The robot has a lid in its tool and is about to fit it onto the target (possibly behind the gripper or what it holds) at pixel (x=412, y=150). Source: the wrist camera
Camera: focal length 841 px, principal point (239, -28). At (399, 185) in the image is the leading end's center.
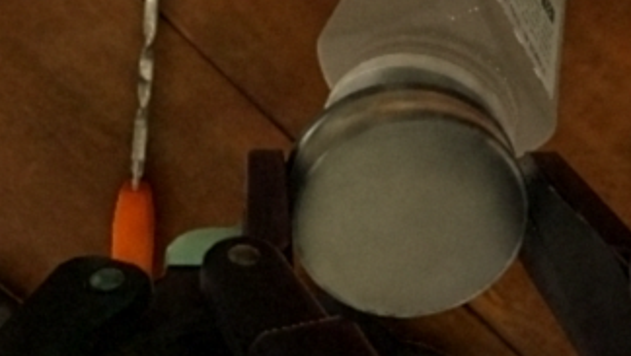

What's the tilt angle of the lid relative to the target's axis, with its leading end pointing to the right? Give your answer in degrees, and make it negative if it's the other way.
-19
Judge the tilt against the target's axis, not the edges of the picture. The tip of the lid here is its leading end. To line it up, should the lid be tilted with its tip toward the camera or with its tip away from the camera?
Tilt it 10° with its tip toward the camera.
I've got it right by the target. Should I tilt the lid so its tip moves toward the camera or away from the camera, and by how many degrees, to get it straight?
Tip toward the camera, 10°
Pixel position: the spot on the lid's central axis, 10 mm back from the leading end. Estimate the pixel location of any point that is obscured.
(409, 217)
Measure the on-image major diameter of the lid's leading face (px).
236
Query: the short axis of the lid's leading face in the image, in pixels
201
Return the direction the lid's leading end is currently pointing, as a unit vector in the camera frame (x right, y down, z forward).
[0.01, -0.32, 0.95]
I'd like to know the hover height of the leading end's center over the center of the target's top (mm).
11.6
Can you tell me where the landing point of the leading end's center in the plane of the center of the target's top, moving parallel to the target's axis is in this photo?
(410, 149)
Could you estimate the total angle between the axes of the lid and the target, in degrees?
21
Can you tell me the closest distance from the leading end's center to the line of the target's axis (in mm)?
0.4
